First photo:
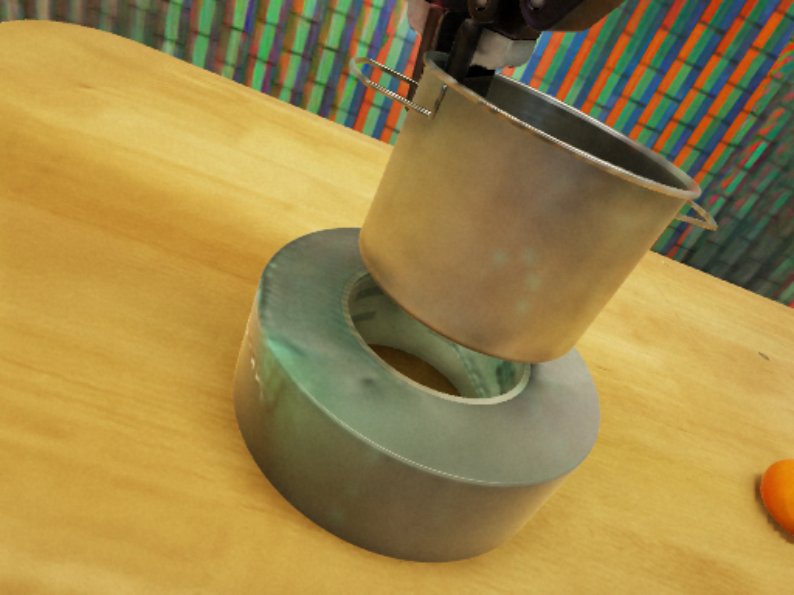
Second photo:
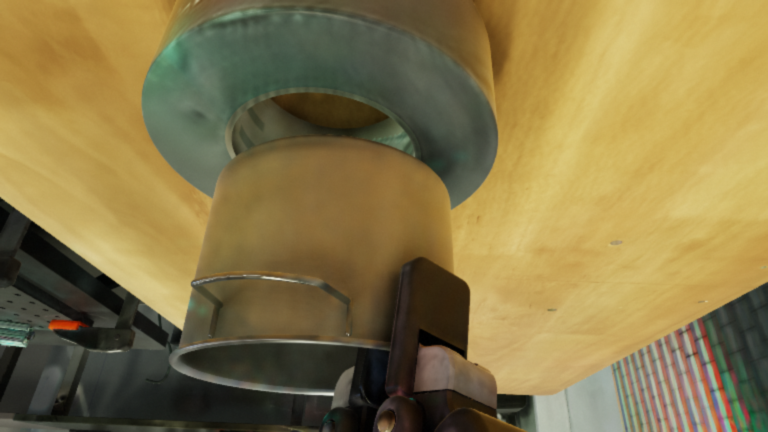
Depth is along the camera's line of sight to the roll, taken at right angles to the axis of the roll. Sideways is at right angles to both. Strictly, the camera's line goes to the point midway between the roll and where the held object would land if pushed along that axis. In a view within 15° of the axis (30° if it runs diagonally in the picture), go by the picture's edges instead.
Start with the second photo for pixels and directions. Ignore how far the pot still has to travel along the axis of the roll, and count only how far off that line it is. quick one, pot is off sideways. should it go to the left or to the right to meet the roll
to the left
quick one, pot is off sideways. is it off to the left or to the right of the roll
to the right
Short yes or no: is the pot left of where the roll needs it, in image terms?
No
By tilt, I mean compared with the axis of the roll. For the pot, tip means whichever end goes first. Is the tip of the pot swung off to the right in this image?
No.
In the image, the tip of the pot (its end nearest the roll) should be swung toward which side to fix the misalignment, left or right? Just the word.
right
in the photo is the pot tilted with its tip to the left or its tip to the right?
left
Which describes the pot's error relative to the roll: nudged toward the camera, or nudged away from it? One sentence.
It's nudged away from the camera.
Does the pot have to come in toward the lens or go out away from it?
in
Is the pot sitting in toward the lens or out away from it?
out
